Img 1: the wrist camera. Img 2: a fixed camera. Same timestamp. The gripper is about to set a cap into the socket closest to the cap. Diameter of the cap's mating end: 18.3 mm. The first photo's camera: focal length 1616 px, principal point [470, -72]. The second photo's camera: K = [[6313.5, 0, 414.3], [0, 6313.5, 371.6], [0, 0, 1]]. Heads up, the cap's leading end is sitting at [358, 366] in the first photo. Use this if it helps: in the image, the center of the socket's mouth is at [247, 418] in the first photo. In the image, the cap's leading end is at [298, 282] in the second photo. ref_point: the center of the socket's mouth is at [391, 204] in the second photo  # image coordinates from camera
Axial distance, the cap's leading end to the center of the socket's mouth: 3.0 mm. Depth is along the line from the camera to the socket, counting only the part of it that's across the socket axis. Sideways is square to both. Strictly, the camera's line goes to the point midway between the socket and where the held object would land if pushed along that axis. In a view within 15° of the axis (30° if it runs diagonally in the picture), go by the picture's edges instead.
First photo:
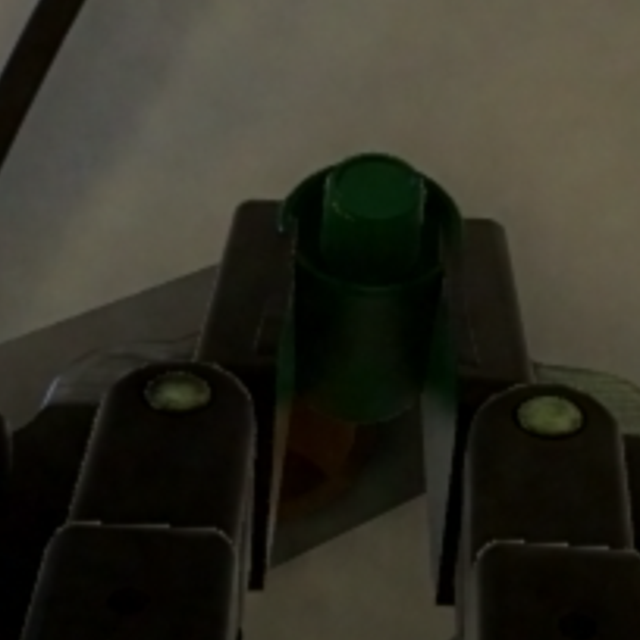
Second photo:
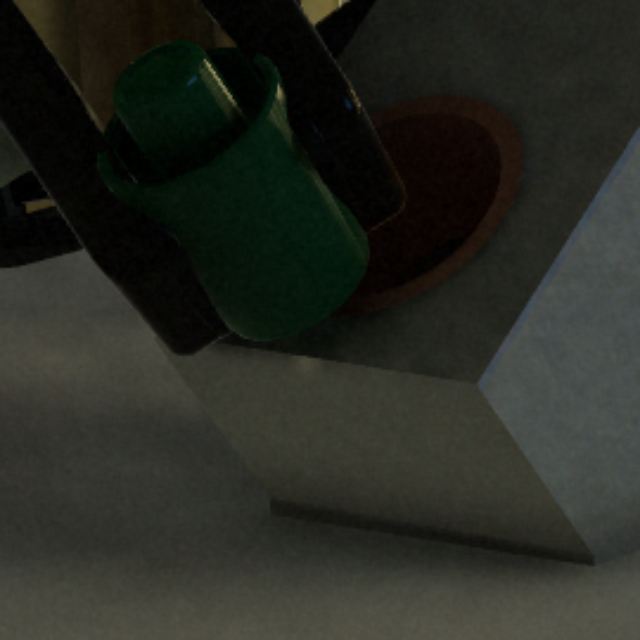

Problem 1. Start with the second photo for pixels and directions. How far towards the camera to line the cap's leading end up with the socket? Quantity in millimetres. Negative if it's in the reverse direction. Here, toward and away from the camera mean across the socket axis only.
-5.5
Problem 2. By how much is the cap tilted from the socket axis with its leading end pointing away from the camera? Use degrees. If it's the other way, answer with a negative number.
-4
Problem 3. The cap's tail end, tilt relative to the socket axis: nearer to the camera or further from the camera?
Further
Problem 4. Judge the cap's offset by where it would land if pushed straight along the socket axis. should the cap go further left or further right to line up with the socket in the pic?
further right
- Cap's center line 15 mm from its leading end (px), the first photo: [367, 271]
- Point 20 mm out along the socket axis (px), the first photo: [254, 279]
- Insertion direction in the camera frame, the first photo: [-0.11, 0.85, 0.51]
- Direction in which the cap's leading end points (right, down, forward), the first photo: [-0.10, 0.81, 0.57]
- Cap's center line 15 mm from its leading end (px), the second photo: [221, 171]
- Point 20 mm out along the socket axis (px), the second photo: [295, 63]
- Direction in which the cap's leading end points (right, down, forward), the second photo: [0.46, 0.68, 0.57]
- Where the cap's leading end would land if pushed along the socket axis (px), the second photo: [312, 302]
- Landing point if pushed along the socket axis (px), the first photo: [356, 385]
